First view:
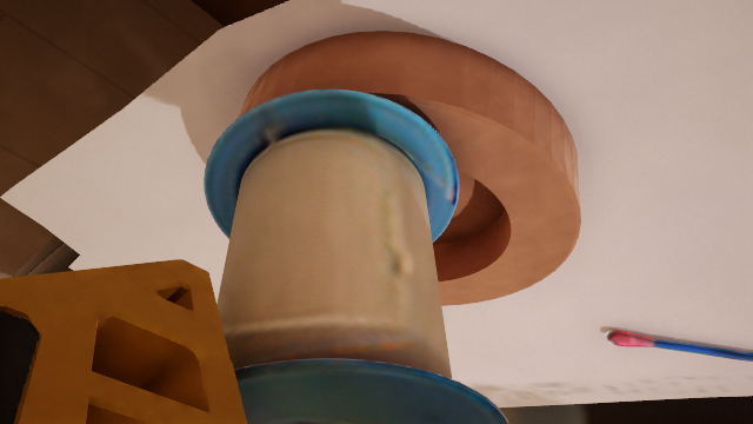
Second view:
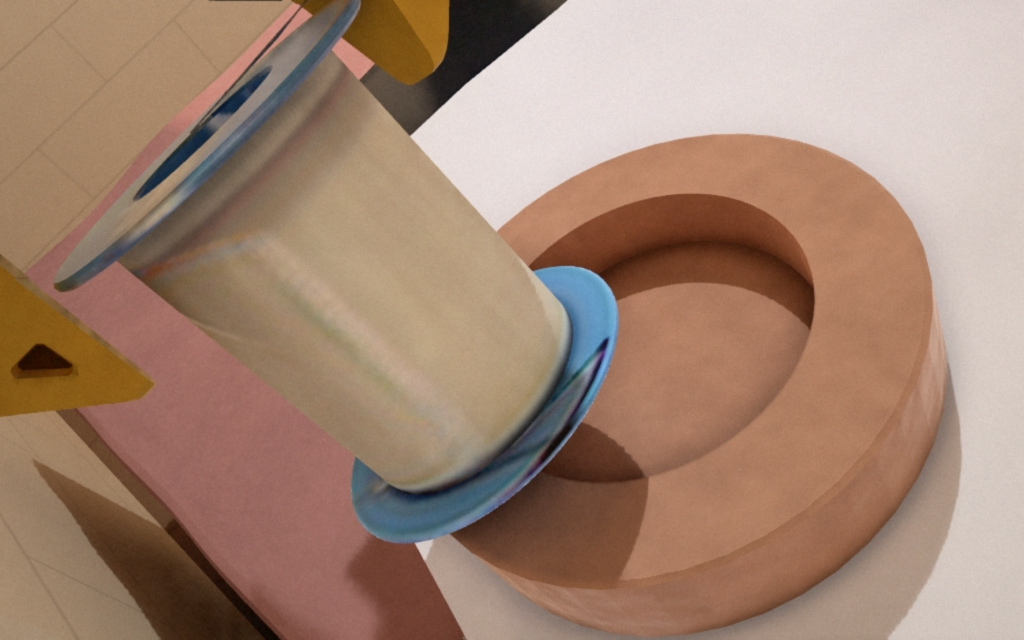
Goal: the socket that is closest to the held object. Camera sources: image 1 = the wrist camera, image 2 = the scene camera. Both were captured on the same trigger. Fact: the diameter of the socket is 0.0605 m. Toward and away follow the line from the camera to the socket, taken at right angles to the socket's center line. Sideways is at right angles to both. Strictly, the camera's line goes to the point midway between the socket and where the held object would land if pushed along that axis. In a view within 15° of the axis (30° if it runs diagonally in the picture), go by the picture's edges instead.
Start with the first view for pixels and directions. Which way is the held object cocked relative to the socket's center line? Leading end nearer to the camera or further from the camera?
Further
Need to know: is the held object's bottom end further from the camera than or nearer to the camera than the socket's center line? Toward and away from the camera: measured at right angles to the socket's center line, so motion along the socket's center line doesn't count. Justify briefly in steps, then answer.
The first view: leading end at (333, 195), socket at (392, 227)
The second view: leading end at (479, 395), socket at (631, 323)
Let g be the gap along the axis, d the offset away from the first view's camera, and s the offset to the right in the first view
s ≈ -15.4 mm
In the first view it looks -4.6 mm out along the axis: 0.84 g + 0.54 d + 0.03 s = -4.6
In the second view it looks -27.1 mm across the axis (right is positive): 0.93 d + 0.37 s = -27.1
Solving: g = 9.9 mm, d = -23.0 mm
Final answer: Nearer
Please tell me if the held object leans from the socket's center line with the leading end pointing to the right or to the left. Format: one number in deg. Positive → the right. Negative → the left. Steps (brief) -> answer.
Leading end at (333, 195)
30 mm back along its center line: (330, 308)
If it were straight, that would be at (302, 322)
The difference has a component of 26.8 px to the right
At about 5.4 px/mm, that's 26.8 / 5.4 = 5.0 mm
Its rear end leans asin(5.0 / 30) = 10° that way, so its leading end points to the left
Final answer: -10
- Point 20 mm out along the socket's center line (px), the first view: (381, 295)
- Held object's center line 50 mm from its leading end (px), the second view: (246, 173)
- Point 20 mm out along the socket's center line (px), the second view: (585, 247)
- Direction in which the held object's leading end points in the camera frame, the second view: [0.62, 0.64, 0.45]
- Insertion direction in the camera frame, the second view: [0.46, 0.59, 0.66]
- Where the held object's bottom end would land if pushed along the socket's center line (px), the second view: (507, 426)
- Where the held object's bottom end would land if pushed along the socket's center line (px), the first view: (342, 160)
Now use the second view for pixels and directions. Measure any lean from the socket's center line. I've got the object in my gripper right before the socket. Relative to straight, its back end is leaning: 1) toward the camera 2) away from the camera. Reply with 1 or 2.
2
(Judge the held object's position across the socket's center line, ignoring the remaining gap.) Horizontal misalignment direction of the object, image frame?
left
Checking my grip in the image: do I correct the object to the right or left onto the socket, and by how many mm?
Right, 27.6 mm
